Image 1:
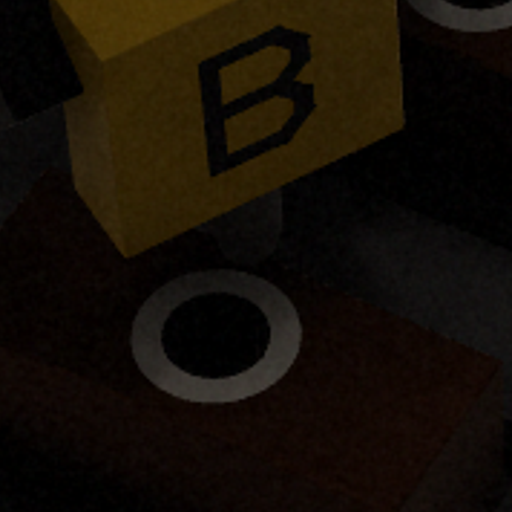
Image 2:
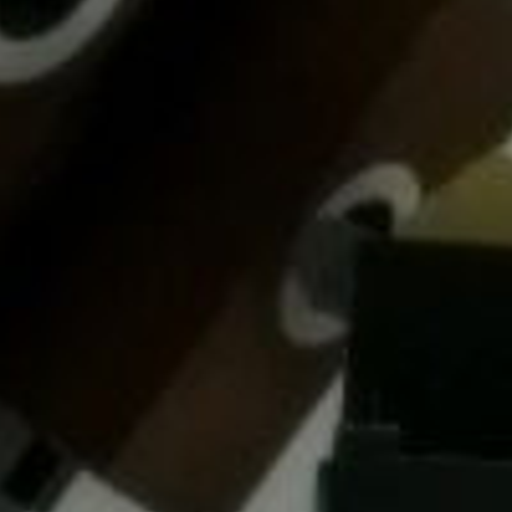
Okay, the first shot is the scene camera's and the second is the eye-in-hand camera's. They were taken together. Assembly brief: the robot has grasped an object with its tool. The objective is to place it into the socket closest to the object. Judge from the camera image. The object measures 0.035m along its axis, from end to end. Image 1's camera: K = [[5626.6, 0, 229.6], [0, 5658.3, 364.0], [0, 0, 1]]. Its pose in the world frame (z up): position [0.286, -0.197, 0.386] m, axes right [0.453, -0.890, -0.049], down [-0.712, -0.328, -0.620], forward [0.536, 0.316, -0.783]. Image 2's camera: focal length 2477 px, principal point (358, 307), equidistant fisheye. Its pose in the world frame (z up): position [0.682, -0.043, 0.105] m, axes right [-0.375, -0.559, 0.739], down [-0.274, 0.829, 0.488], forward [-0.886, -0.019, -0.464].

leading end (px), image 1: (248, 246)
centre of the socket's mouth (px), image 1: (215, 335)
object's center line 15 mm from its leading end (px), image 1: (236, 126)
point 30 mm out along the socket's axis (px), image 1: (195, 94)
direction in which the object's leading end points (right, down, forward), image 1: [0.07, 0.62, 0.78]
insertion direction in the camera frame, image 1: [0.05, 0.62, 0.78]
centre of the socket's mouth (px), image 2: (350, 255)
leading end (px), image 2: (310, 244)
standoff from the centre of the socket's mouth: 1.7 mm
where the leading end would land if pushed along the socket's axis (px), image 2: (292, 231)
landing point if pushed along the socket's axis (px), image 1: (249, 258)
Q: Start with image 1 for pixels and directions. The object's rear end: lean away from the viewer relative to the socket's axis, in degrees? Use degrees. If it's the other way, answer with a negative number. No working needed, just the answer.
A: 0
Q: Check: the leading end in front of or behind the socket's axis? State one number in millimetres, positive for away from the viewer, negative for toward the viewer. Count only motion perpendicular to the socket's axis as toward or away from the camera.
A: 7.8
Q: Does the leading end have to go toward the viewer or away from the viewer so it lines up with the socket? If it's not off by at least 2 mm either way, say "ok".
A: toward
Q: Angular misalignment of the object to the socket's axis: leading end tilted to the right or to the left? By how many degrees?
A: 1° right
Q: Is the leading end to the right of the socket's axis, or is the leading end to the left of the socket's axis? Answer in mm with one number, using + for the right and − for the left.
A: 3.3
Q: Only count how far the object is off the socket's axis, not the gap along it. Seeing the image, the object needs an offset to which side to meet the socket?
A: The left
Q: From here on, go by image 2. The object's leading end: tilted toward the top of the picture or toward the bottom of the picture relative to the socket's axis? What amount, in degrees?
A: 1° up
